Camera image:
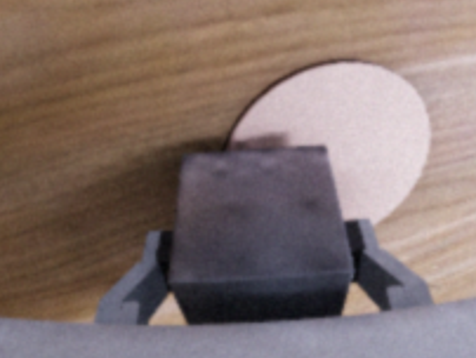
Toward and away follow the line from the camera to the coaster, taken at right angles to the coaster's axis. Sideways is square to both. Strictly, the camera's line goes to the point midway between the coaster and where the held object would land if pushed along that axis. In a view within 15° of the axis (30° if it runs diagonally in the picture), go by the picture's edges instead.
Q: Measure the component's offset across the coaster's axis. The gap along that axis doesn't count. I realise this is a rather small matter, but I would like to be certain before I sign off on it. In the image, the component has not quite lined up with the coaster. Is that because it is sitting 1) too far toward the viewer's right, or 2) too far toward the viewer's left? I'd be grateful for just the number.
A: 2
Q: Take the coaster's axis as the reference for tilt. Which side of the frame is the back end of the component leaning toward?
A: Left
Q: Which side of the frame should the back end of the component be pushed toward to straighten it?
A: Right
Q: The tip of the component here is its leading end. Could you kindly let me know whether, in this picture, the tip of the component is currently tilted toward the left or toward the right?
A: The tip is tilted toward the right.
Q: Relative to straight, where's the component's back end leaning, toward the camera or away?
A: It's leaning away from the camera.
